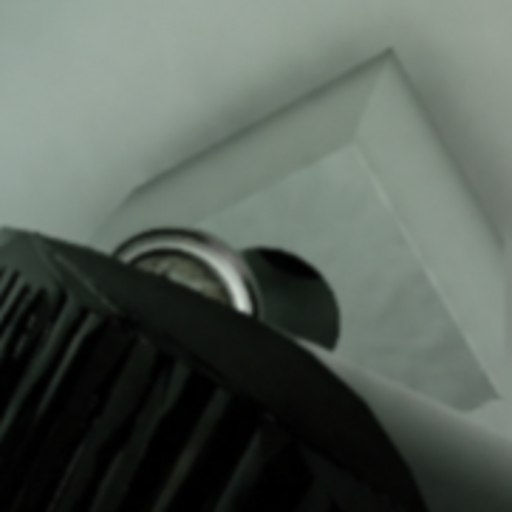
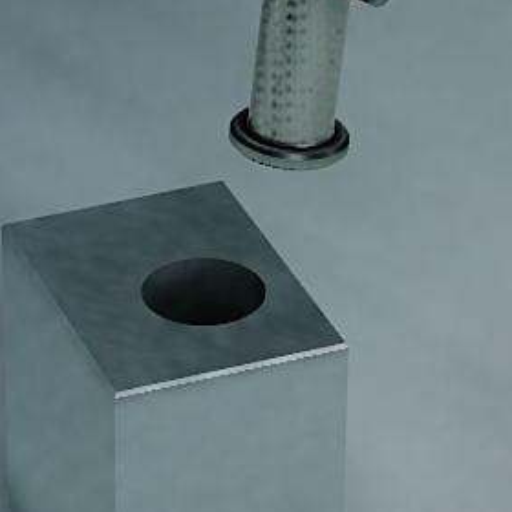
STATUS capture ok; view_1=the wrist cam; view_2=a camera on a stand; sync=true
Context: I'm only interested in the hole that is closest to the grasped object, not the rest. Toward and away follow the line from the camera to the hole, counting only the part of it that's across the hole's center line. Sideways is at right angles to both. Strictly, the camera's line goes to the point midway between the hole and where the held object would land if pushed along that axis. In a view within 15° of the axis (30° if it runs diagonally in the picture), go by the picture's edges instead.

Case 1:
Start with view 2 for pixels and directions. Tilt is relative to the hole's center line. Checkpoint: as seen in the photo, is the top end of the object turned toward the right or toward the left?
right
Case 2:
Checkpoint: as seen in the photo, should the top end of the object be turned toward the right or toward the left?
left
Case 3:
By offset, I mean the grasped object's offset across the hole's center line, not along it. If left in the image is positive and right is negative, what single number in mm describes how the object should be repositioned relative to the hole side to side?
+10.5 mm
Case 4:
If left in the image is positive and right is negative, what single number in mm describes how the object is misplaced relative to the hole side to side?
-10.5 mm
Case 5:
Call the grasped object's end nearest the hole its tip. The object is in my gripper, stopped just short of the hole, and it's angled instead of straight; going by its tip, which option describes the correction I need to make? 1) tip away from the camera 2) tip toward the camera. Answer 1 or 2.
1
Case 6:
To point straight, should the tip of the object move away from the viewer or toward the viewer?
away
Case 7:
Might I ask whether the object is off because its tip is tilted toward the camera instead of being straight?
Yes
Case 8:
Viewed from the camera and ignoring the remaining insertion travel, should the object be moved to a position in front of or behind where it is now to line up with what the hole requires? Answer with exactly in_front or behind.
in_front
